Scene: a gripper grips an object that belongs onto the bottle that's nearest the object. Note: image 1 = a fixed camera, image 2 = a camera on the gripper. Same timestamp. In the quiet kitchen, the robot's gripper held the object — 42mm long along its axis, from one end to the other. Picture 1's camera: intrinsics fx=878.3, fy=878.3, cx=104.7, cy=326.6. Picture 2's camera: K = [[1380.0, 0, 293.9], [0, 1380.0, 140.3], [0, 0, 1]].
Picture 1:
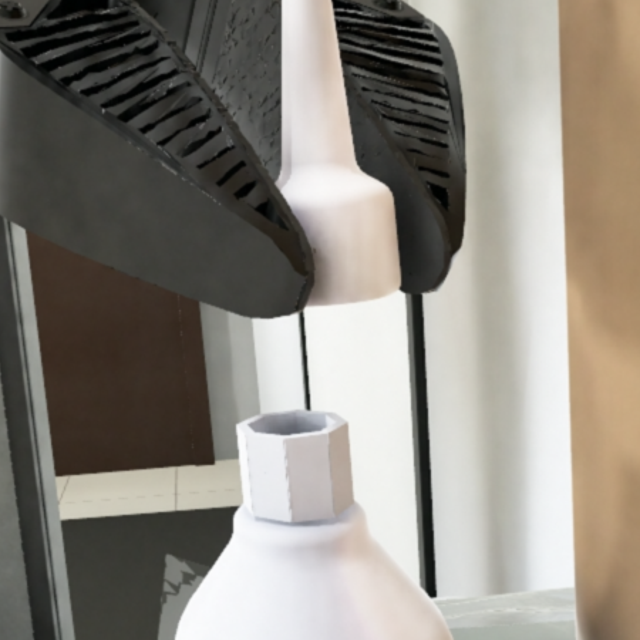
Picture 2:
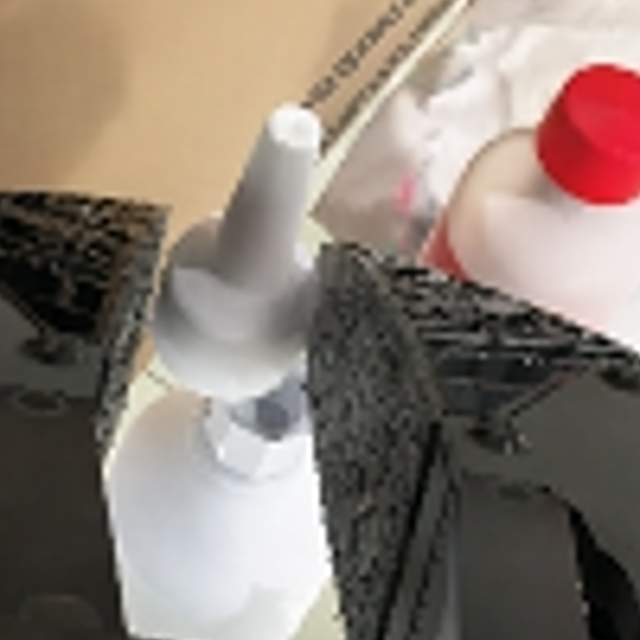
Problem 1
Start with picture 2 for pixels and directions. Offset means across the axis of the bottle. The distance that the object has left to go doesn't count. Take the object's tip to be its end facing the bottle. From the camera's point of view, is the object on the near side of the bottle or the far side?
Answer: The near side.
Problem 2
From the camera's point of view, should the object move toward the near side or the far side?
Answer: Toward the far side.
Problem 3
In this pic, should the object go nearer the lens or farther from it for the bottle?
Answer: Farther
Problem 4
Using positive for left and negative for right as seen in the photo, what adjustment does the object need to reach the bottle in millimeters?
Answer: -8.4 mm
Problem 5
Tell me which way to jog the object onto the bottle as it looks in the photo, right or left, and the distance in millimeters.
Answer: Right, 8.4 millimeters
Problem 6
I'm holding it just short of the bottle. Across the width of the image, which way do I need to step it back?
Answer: To the right.
